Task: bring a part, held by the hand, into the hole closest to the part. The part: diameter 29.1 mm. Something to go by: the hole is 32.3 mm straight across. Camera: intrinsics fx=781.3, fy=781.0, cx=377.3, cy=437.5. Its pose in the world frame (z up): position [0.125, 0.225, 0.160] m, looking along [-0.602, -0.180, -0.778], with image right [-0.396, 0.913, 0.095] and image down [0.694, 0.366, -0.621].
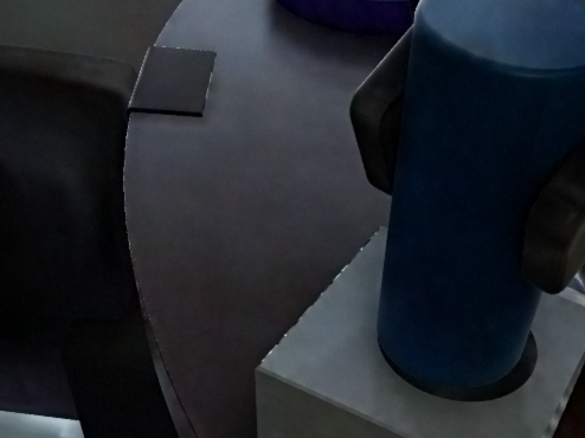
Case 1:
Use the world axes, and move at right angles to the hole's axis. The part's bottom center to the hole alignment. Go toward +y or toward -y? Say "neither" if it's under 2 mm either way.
neither
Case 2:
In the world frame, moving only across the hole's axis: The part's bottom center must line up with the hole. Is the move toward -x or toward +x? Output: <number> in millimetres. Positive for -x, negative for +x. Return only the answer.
2
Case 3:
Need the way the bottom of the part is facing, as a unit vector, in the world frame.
[-0.01, 0.00, -1.00]
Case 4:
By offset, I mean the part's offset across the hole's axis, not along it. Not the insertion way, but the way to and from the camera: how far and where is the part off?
2 mm too close to the camera
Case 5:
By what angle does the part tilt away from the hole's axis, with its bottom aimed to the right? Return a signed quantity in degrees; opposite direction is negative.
0.1
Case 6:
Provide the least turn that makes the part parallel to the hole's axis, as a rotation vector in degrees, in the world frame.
[0, -1, 0]
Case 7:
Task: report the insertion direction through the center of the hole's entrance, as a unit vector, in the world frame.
[0.00, 0.00, -1.00]
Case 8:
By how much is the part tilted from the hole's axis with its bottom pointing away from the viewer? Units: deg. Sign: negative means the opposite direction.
0.7
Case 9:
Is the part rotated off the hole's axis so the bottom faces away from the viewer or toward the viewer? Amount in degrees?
0.7° away
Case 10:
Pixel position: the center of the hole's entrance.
(457, 341)
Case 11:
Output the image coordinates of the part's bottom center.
(449, 334)
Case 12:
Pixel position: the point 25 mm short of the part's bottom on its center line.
(473, 230)
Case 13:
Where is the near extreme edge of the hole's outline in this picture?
(444, 399)
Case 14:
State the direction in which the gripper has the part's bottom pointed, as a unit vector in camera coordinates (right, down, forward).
[-0.09, 0.61, 0.79]
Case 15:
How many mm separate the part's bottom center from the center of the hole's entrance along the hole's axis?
3 mm
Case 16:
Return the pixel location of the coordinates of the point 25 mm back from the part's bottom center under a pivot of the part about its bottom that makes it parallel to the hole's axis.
(473, 229)
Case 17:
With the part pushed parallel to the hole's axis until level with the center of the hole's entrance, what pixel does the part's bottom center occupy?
(447, 344)
